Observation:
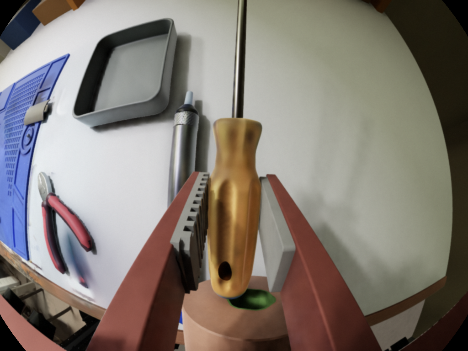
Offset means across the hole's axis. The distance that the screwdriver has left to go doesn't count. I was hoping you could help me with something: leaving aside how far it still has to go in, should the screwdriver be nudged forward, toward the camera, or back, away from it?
forward

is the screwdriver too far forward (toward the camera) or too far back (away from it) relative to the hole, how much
too far back, 2.6 mm

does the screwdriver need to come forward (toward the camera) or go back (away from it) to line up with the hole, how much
forward, 2.6 mm

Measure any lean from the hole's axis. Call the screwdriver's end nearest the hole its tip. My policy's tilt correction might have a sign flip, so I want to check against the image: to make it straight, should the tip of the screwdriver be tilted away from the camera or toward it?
The tip should be tilted toward the camera.

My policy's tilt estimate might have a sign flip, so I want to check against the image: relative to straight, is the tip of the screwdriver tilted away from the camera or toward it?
The tip is tilted away from the camera.

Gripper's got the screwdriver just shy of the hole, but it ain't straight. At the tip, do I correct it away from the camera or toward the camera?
Toward

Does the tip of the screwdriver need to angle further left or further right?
Further right

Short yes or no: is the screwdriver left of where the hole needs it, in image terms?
Yes
